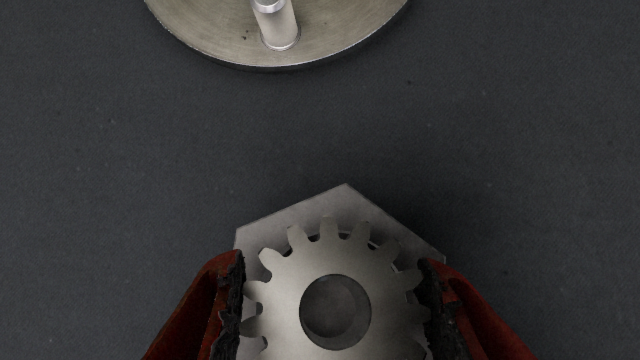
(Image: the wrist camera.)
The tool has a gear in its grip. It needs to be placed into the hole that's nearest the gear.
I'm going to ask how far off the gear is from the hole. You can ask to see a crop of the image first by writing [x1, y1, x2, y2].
[150, 50, 460, 360]
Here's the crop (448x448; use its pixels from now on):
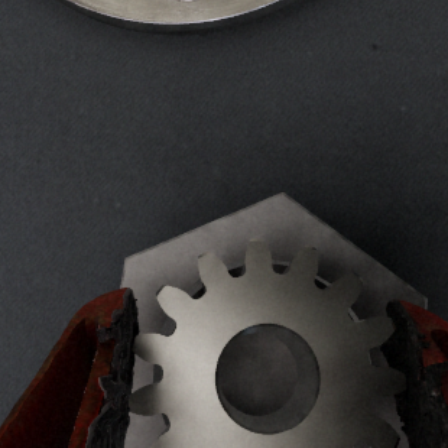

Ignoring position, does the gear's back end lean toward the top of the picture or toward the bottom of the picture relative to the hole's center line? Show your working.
Leading end at (257, 373)
20 mm back along its center line: (265, 376)
If it were straight, that would be at (249, 390)
The difference has a component of 13.7 px toward the top of the picture
At about 6.62 px/mm, that's 13.7 / 6.62 = 2.1 mm
Its back end leans asin(2.1 / 20) = 6° that way, so its leading end points toward the bottom of the picture
=> Up

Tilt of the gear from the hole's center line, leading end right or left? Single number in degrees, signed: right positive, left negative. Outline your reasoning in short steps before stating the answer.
Leading end at (257, 373)
20 mm back along its center line: (265, 376)
If it were straight, that would be at (249, 390)
The difference has a component of 15.3 px right
At about 6.32 px/mm, that's 15.3 / 6.32 = 2.4 mm
Its back end leans asin(2.4 / 20) = 7° that way, so its leading end points left
=> -7

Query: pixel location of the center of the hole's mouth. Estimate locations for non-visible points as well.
(260, 368)

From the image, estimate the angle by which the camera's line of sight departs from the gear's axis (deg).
4

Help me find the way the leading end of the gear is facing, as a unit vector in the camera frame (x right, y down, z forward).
[-0.04, 0.29, 0.96]

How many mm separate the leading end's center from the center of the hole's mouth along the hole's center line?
Hard to tell from nearly end-on: about 0 to 9 mm. A side view would help.

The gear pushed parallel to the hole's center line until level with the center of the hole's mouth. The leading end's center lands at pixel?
(258, 370)

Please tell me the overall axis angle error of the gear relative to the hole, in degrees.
9
